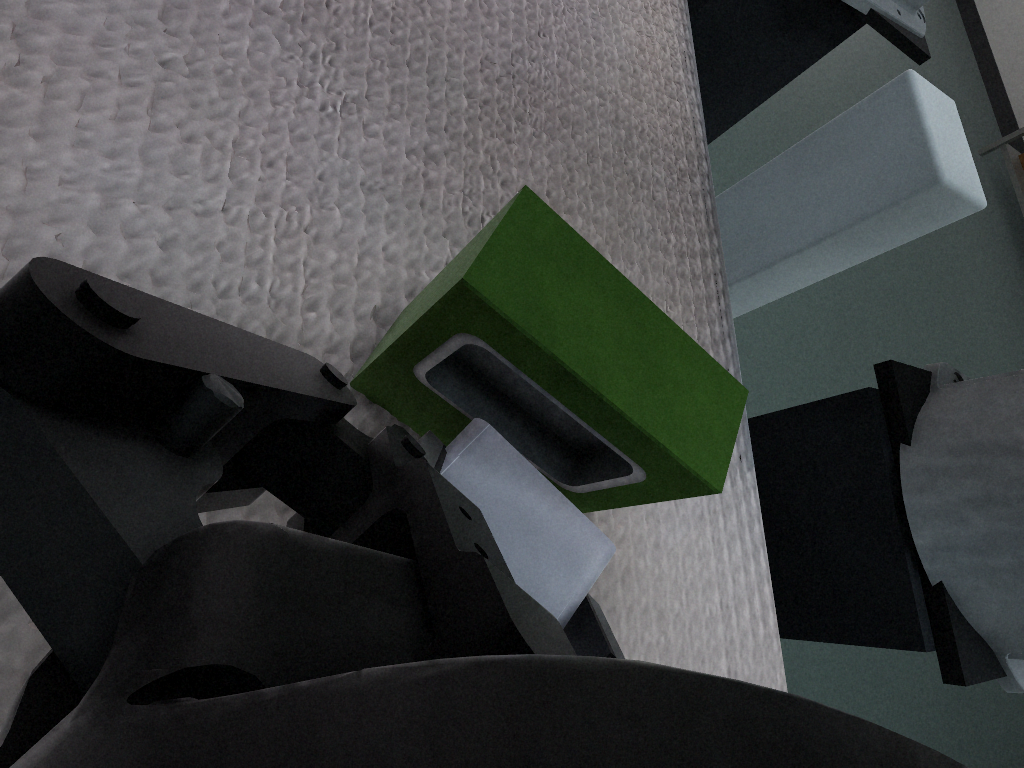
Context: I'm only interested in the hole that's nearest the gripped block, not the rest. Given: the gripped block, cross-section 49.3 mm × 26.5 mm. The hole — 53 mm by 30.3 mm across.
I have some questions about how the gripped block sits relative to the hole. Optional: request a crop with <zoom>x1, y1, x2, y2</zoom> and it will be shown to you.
<zoom>330, 300, 720, 690</zoom>
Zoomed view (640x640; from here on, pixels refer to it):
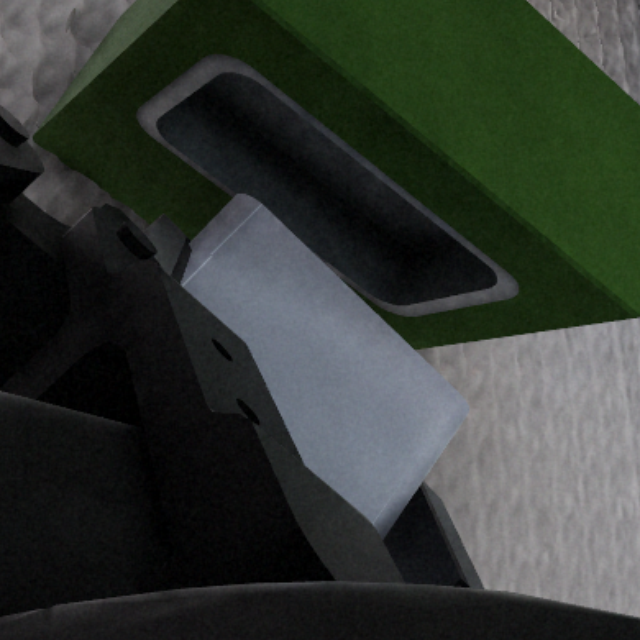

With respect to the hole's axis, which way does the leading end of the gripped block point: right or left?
right

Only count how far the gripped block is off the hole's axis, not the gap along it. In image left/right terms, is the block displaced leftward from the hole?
No

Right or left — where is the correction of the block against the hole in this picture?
Left

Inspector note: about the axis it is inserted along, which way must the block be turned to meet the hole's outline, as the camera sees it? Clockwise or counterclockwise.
clockwise

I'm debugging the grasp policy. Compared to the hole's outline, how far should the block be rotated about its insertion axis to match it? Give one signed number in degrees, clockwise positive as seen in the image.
12°

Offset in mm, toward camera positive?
-17.4 mm

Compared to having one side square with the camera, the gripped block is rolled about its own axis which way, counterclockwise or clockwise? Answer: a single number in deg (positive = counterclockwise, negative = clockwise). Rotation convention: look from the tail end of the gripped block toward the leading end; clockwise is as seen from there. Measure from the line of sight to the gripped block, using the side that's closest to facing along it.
-9

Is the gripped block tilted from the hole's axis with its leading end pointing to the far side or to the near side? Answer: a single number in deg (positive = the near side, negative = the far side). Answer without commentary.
-1

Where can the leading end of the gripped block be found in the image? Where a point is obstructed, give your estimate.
(329, 316)

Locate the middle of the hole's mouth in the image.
(322, 202)

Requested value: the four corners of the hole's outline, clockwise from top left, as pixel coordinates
(146, 126), (234, 63), (511, 283), (389, 309)

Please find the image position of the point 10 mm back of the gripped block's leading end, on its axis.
(292, 361)

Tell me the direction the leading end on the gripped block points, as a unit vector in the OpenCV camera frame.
[0.61, -0.63, 0.49]

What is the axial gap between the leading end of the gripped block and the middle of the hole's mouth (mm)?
9.1 mm

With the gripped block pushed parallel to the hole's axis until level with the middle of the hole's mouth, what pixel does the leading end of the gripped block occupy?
(351, 270)
